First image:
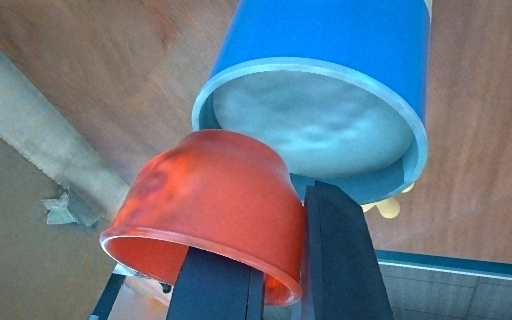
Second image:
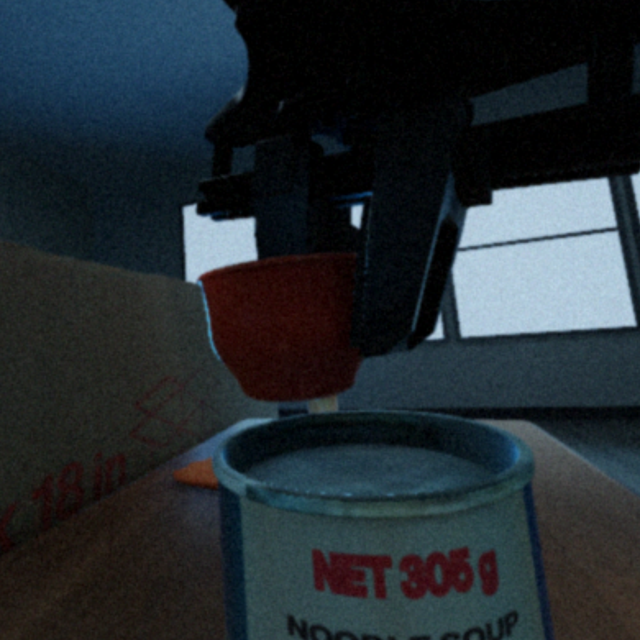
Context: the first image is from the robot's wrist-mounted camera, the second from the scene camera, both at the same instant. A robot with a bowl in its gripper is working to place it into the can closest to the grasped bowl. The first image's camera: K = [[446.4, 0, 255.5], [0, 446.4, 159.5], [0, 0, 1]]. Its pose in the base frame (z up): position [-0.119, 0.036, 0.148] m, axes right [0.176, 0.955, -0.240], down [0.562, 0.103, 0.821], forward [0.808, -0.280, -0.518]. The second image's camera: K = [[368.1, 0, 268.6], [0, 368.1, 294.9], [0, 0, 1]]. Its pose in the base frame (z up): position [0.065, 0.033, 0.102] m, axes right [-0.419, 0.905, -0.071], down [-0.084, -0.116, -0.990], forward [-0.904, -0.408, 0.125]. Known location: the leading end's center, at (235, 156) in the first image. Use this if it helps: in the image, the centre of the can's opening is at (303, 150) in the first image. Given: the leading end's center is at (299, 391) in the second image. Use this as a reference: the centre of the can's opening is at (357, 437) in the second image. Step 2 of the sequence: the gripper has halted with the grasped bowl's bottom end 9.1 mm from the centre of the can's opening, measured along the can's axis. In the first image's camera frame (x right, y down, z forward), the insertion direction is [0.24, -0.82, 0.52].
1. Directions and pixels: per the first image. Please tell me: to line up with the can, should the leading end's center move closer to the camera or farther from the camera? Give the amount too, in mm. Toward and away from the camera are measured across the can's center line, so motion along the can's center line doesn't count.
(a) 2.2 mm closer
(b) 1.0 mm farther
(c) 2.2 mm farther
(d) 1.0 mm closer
c
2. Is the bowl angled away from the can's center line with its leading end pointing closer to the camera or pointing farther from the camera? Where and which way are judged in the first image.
Closer
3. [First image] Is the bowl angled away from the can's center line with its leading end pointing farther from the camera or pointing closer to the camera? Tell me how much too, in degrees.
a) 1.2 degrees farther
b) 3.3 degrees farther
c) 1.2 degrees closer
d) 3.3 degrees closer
d
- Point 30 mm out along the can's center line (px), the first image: (279, 251)
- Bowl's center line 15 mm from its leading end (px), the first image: (219, 208)
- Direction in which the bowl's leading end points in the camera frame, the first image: [0.24, -0.85, 0.47]
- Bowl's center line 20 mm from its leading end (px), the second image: (291, 315)
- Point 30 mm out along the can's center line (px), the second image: (344, 303)
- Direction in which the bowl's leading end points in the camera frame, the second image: [0.10, 0.99, -0.08]
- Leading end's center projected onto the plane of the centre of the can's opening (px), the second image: (302, 427)
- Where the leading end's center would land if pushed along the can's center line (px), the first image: (244, 129)
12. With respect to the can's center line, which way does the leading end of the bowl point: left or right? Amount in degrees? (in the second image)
1.4 degrees right
